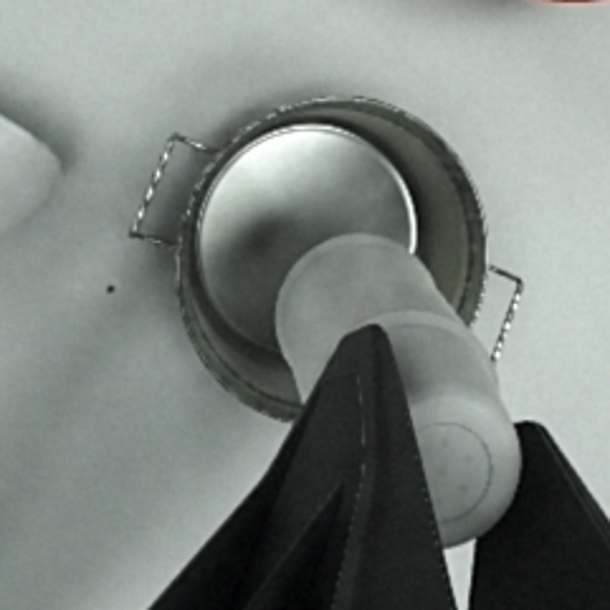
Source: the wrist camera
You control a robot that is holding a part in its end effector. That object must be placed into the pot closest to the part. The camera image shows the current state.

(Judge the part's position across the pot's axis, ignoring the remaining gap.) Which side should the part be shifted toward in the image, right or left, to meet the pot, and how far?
Right, 1.4 mm
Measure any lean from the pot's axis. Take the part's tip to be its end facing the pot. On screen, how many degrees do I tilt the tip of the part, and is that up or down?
5°, down
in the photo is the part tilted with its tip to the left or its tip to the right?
right
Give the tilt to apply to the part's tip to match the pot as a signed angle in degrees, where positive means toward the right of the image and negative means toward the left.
-9°
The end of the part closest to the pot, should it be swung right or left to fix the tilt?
It should be swung left.
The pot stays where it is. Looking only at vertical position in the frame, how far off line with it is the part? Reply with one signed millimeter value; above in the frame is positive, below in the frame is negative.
-11.7 mm
